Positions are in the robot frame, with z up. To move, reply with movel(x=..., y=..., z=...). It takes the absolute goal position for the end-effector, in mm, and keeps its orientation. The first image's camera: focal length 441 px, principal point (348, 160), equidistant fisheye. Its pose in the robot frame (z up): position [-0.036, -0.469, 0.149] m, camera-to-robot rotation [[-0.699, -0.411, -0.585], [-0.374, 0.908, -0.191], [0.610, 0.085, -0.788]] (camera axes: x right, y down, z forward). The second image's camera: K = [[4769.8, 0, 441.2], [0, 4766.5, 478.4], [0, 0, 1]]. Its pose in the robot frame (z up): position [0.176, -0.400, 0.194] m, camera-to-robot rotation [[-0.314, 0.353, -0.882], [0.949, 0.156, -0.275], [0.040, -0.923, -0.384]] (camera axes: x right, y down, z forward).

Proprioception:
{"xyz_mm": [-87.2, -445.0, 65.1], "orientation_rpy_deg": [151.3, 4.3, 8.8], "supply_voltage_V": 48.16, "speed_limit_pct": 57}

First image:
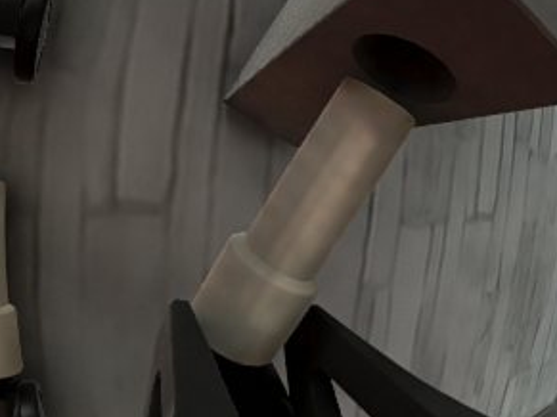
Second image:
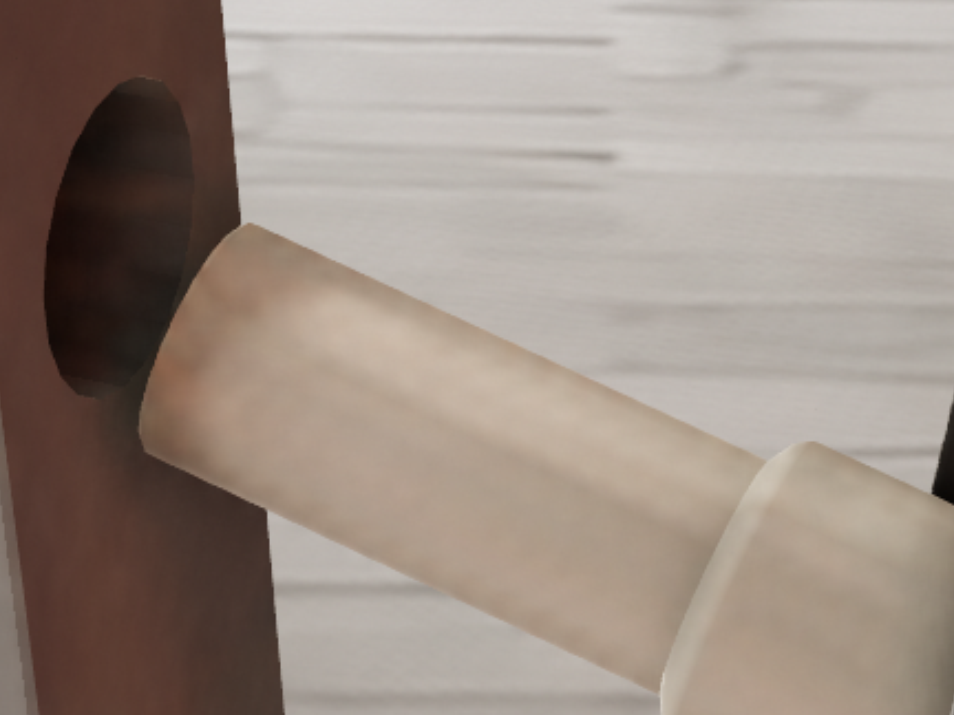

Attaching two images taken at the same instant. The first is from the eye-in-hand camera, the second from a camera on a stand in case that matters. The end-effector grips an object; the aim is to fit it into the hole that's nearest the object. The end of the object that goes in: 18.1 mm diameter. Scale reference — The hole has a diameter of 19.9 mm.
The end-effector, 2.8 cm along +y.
movel(x=-87.2, y=-417.0, z=65.1)

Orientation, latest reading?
[151.3, 4.3, 8.8]

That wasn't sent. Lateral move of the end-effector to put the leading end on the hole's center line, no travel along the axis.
movel(x=-84.0, y=-445.3, z=71.8)
